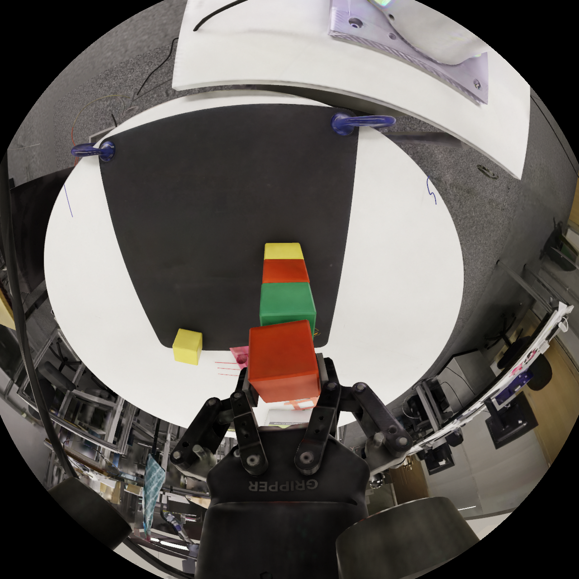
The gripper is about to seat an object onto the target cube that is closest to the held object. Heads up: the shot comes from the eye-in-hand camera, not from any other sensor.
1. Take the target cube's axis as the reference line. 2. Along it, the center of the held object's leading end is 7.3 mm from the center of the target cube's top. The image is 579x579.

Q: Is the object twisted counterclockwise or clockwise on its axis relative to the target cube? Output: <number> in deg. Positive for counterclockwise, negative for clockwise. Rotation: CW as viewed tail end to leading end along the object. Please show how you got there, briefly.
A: Across its leading end, its midline runs from x=257, y=343 to x=310, y=335
Matched to the target cube, that would run from x=256, y=340 to x=310, y=338
So it's rolled about 10° counterclockwise
Answer: 10

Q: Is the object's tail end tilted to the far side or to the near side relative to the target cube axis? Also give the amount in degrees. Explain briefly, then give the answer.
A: Leading end at x=283, y=339
30 mm back along its center line: x=285, y=368
If it were straight, that would be at x=285, y=367
The difference has a component of 1.7 px to the far side
At about 0.66 px/mm, that's 1.7 / 0.66 = 2.6 mm
Its tail end leans asin(2.6 / 30) = 5° that way, so its leading end points to the near side
Answer: 5° to the far side

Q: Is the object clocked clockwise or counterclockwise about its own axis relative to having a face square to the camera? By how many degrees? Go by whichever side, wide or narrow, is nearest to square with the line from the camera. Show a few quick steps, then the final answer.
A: Across its leading end, its midline runs from x=257, y=343 to x=310, y=335
Square to the camera, that would run from x=256, y=341 to x=310, y=337
So it's rolled about 7° counterclockwise
Answer: 7° counterclockwise

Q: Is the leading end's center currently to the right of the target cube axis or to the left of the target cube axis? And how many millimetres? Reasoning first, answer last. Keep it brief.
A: Leading end at x=283, y=339, target cube at x=288, y=333
Gap along the axis ≈ 7.3 mm
Pushed straight on, it lands at x=283, y=333
Its miss has a component of 5.3 px left
Scale that way ≈ 1.08 px/mm
Offset = 5.3 / 1.08 = 4.9 mm
Answer: 4.9 mm left

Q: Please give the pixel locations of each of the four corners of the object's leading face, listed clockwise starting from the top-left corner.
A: x=249, y=326, x=307, y=317, x=312, y=350, x=263, y=357

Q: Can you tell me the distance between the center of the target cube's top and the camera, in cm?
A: 20.3 cm

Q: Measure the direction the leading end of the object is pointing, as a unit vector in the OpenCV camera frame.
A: [-0.08, -0.65, 0.75]

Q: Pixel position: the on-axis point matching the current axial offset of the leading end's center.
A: x=288, y=339
